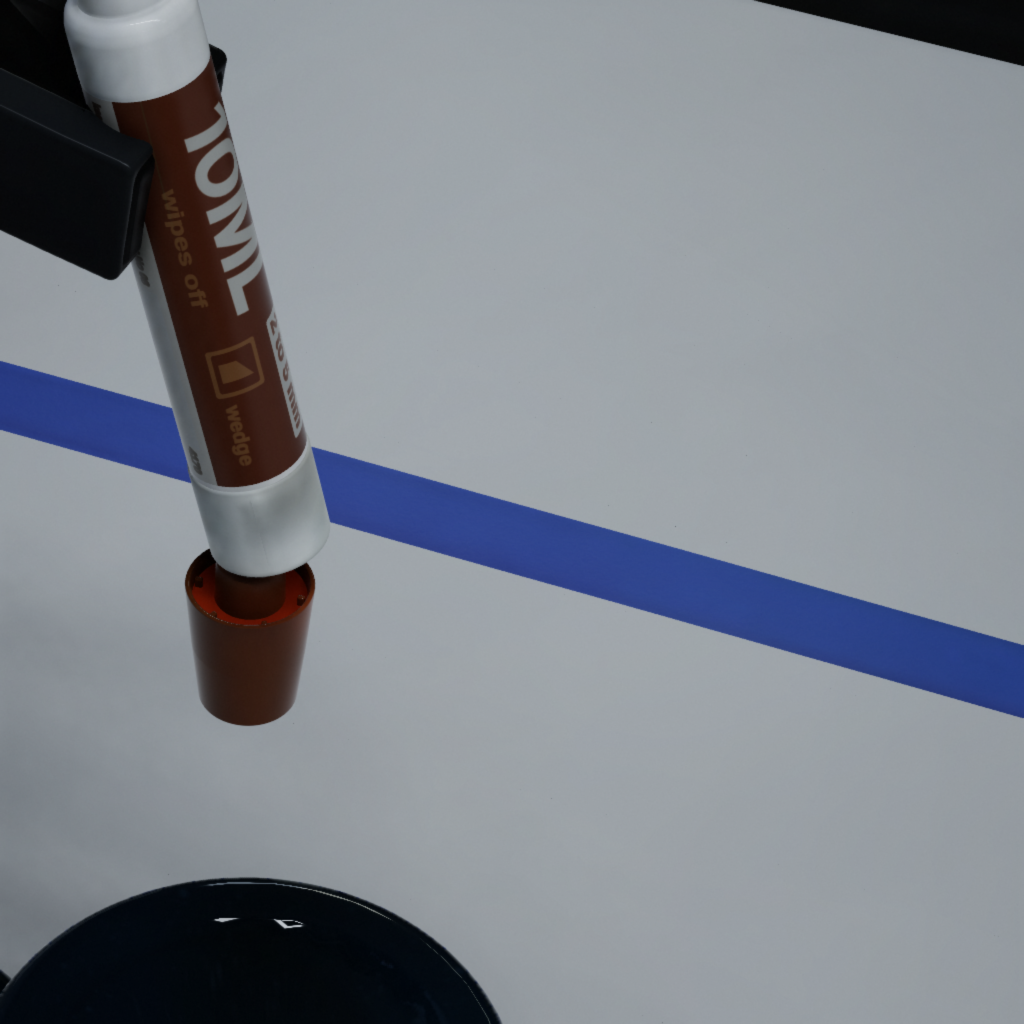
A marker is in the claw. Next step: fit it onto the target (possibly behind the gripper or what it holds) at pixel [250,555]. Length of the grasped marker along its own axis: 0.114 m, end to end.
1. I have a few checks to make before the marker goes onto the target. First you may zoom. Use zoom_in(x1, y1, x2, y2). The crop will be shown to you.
zoom_in(120, 330, 470, 680)
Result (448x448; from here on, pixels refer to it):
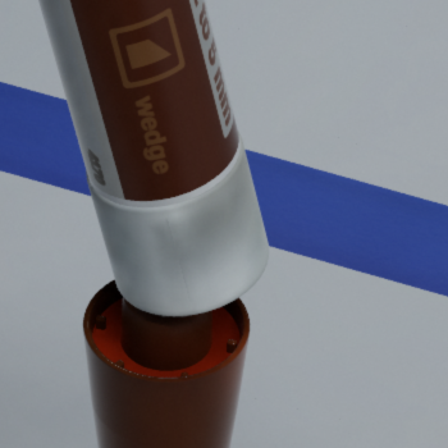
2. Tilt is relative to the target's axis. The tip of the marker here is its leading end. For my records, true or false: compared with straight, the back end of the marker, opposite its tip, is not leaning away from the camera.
False
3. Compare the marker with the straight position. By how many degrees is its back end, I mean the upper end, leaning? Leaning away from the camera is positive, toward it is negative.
+3°
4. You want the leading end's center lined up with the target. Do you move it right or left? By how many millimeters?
left, 2.8 mm
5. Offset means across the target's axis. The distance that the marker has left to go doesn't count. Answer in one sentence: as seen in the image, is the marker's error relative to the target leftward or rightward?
Its error is rightward.
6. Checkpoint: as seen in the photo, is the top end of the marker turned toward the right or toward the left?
left
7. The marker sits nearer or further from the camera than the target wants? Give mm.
Further, 1.7 mm.
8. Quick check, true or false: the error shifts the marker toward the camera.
False
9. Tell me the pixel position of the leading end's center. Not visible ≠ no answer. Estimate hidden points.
x=192, y=265
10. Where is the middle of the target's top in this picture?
x=167, y=288
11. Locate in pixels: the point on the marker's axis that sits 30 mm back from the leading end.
x=137, y=58
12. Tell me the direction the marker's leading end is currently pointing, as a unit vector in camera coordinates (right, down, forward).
[0.16, 0.76, 0.63]
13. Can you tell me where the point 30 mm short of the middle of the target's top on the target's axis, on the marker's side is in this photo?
x=171, y=86
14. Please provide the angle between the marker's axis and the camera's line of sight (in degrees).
51°
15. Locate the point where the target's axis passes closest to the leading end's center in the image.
x=167, y=275
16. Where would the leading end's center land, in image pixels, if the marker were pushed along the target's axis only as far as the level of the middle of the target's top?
x=192, y=278
